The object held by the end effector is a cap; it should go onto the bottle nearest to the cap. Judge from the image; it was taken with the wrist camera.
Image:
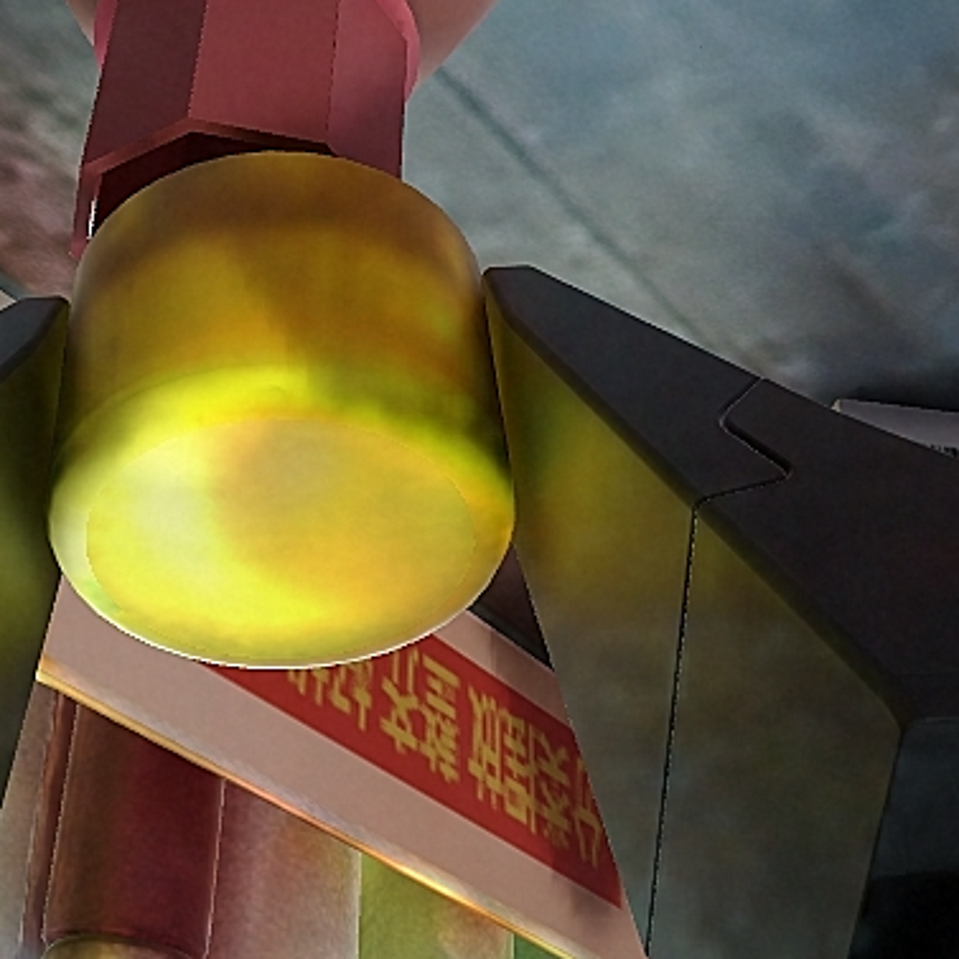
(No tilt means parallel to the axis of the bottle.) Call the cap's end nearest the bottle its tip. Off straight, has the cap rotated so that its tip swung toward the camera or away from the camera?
Away from the camera

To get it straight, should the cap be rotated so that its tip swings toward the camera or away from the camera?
Toward the camera

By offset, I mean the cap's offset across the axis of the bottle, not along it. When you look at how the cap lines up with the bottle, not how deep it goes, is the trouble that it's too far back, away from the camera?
Yes

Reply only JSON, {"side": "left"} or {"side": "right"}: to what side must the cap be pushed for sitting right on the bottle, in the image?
{"side": "left"}

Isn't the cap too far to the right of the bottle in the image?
Yes

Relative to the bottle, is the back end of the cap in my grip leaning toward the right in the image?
Yes
